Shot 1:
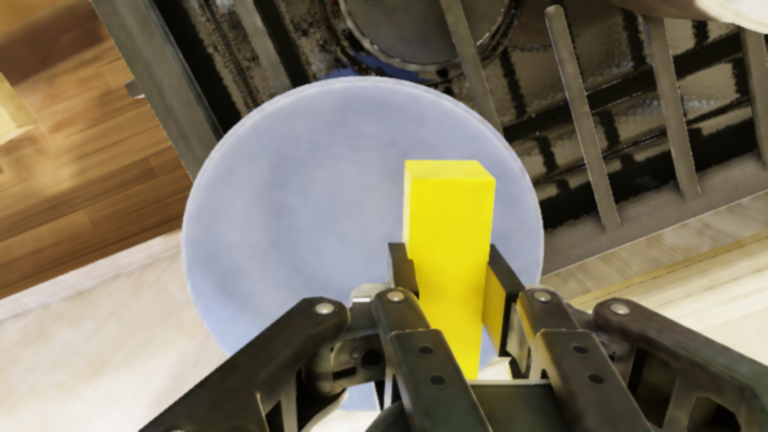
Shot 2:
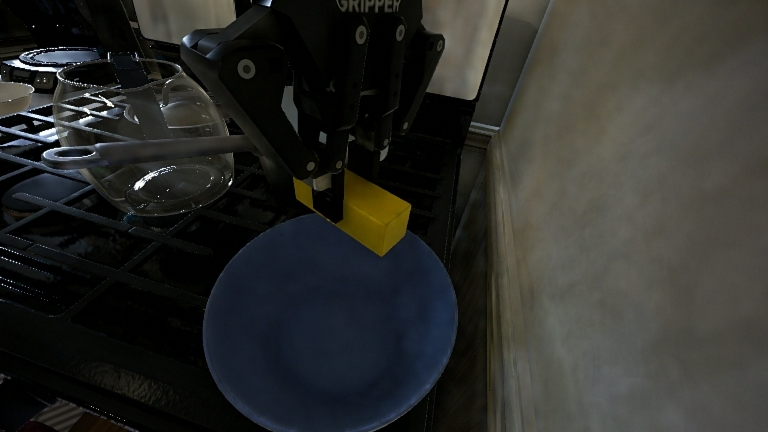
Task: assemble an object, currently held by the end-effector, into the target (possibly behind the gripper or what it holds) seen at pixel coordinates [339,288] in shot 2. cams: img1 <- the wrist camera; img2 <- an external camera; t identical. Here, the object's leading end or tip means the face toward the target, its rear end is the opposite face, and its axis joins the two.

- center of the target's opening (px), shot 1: [365, 263]
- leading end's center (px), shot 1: [435, 264]
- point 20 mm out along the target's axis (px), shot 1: [366, 282]
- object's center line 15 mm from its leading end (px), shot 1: [441, 281]
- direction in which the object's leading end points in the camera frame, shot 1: [-0.03, -0.32, 0.95]
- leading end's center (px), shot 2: [348, 216]
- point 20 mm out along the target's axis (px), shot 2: [339, 270]
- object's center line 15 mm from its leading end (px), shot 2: [348, 199]
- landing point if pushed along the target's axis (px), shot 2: [347, 254]
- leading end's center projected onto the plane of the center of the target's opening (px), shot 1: [422, 228]
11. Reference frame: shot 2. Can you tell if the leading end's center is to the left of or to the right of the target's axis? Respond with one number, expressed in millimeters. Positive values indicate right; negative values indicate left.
5.2
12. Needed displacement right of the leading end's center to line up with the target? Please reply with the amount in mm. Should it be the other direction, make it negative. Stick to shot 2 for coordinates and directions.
-5.2
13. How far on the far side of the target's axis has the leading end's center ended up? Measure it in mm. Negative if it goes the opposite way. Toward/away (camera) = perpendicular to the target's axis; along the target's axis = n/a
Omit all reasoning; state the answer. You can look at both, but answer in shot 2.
31.3
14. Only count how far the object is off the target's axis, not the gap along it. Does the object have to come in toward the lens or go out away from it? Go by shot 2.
in
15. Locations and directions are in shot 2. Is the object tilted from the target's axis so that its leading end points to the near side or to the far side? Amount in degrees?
1.1 degrees to the far side
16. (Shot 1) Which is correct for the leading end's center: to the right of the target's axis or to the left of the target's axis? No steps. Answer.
right
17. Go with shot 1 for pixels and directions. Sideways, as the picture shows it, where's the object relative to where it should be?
Too far right
